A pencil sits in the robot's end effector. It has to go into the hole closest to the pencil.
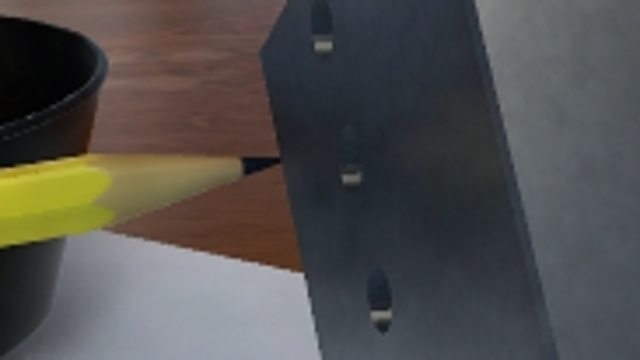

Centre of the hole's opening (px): (350, 160)
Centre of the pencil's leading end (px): (283, 159)
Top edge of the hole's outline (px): (347, 125)
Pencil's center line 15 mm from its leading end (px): (135, 184)
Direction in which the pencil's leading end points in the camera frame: [0.98, -0.17, 0.06]
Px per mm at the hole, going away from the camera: 3.2
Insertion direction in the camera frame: [0.99, -0.11, 0.11]
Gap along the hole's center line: 6.3 mm
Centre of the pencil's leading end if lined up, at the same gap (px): (288, 166)
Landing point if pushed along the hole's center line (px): (344, 153)
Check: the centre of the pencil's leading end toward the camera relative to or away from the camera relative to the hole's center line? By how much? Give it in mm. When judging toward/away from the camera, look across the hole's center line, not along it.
1.6 mm away
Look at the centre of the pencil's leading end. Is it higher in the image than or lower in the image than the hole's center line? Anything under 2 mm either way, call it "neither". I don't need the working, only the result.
neither
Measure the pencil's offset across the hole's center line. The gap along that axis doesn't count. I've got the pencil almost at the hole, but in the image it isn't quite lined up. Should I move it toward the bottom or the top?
bottom
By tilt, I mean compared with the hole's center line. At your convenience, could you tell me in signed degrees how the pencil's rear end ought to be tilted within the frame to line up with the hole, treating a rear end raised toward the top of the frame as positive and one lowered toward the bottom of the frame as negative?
+4°
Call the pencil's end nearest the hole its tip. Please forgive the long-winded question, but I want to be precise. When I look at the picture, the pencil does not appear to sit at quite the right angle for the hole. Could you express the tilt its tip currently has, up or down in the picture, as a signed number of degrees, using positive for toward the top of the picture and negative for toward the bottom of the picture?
+4°
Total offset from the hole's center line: 1.8 mm
